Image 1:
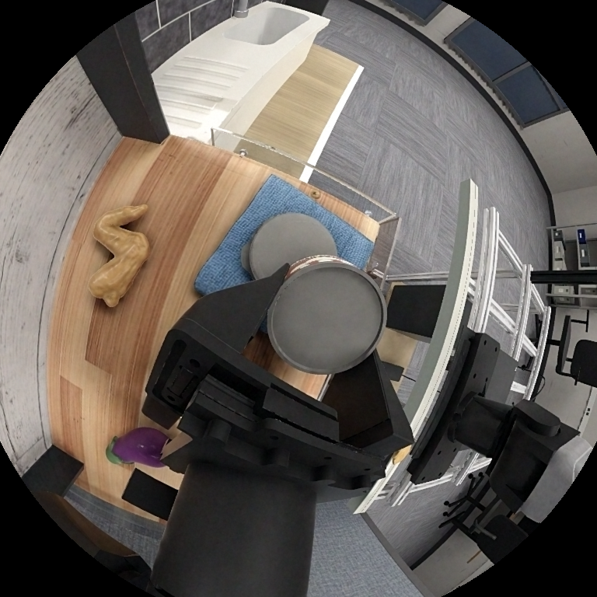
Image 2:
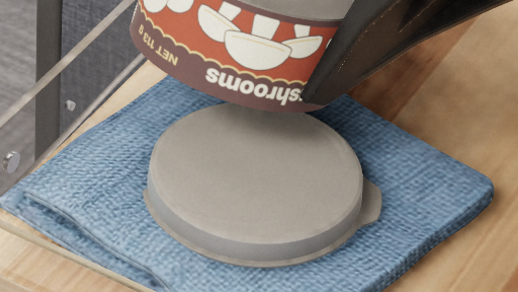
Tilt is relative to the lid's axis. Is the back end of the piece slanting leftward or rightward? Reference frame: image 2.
It slants rightward.

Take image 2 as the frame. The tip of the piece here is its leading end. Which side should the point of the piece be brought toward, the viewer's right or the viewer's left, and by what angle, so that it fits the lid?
The viewer's right, 12°

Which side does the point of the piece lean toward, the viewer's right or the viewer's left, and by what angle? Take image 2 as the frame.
The viewer's left, 12°

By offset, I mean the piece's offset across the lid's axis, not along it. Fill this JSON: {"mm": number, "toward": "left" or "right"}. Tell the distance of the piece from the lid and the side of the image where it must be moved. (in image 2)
{"mm": 10, "toward": "right"}

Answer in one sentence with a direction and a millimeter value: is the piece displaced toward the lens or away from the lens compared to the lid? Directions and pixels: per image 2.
It is displaced 34 mm away from the lens.

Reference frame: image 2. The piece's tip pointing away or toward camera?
toward

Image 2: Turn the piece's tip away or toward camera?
away

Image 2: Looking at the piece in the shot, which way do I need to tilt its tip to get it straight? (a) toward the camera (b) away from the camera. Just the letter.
b
